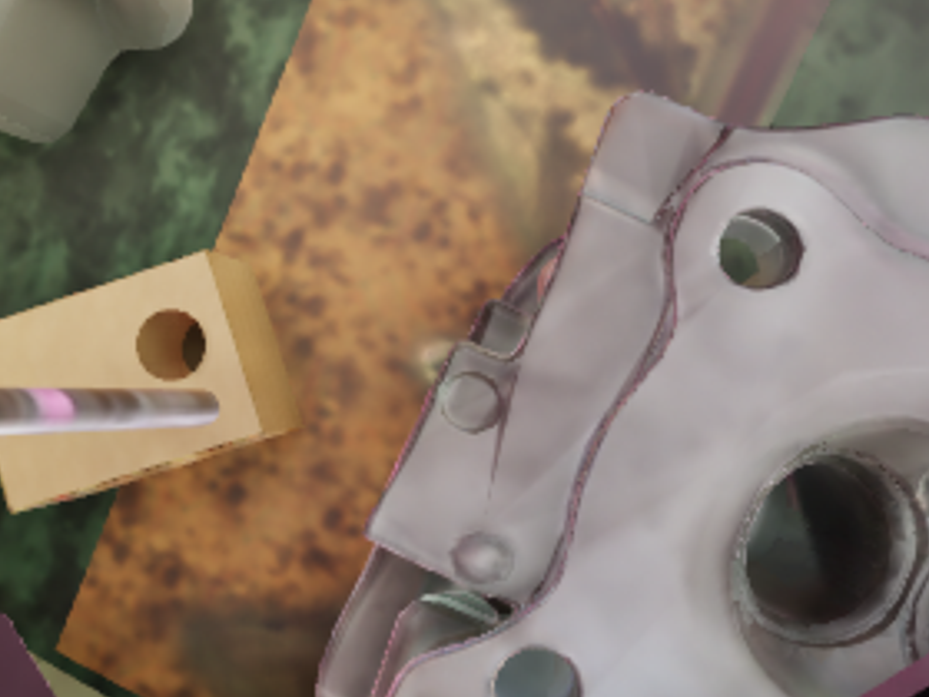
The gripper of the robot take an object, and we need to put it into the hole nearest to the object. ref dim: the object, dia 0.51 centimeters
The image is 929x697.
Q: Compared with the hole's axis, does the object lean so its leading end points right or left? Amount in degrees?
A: 6 deg right
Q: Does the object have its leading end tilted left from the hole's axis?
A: No
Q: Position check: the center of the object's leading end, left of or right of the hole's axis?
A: Right
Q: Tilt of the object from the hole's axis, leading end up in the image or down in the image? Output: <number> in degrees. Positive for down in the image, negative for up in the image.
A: 1
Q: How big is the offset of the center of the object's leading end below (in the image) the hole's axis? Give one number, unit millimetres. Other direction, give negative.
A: 9.2
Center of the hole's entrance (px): (170, 344)
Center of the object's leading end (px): (205, 407)
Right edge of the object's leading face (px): (222, 407)
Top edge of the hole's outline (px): (170, 308)
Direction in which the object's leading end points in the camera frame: [0.34, 0.07, 0.94]
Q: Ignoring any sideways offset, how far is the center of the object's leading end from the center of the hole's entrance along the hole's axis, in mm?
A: Hard to tell when looking along the axis: about 3 to 32 mm. A side view would settle it.
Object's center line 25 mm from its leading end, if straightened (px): (165, 410)
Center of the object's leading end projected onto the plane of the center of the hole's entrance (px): (235, 405)
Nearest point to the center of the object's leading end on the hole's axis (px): (135, 341)
